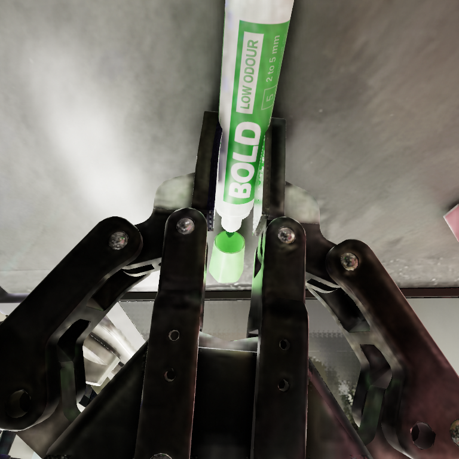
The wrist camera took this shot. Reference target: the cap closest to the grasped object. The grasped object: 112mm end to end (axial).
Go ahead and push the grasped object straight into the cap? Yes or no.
Yes. It's lined up and straight, so slide it straight in.
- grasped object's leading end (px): (229, 236)
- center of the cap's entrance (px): (229, 241)
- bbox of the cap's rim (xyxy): [215, 231, 243, 252]
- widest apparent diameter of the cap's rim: 28 px
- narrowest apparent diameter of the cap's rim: 21 px
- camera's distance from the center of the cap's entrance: 15.5 cm
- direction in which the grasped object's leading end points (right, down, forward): [-0.08, 0.67, 0.74]
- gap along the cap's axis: 1.6 mm
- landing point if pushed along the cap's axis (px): (229, 238)
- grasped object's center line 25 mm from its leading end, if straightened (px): (234, 198)
